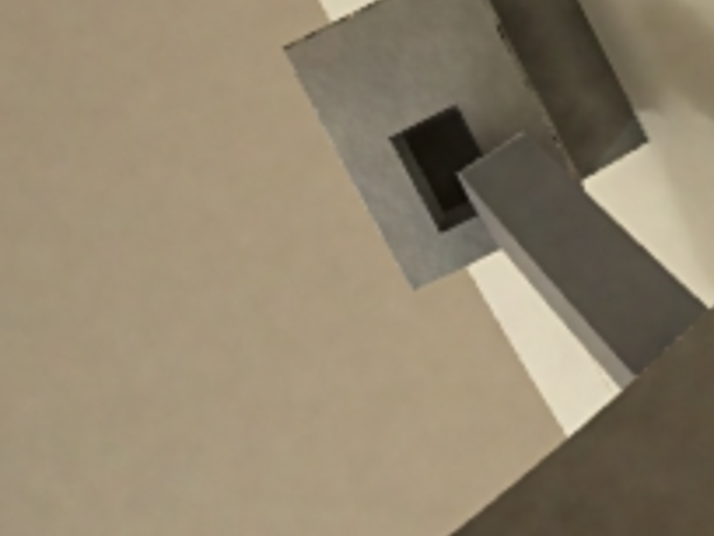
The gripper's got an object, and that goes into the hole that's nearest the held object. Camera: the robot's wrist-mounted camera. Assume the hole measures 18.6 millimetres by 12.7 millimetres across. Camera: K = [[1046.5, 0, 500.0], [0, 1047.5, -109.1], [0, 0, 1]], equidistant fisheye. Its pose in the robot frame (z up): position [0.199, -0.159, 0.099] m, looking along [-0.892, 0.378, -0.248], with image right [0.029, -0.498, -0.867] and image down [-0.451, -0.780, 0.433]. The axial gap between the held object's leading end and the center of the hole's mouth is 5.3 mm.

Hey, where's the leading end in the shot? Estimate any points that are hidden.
[502, 180]

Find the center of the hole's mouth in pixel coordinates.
[448, 170]

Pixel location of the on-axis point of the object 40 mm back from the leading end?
[628, 316]

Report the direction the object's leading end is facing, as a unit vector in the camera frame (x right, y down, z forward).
[-0.41, -0.23, 0.88]

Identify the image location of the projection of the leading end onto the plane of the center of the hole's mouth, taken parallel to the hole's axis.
[501, 173]

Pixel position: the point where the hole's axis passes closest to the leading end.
[446, 177]

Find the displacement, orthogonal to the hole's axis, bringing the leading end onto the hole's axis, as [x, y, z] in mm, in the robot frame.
[0.0, 4.9, 7.4]

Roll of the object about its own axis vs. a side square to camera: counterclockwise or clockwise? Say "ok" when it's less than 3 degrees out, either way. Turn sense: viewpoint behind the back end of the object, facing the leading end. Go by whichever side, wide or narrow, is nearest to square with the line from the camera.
Clockwise

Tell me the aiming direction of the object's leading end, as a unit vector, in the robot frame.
[-0.69, 0.72, 0.04]

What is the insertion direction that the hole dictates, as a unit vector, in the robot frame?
[-0.91, 0.35, -0.22]

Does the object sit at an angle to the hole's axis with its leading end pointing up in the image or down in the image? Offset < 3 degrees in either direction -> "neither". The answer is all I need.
Up

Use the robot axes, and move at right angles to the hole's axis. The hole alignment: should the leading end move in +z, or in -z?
+z

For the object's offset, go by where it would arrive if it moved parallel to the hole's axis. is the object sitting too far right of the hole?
yes

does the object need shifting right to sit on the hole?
no
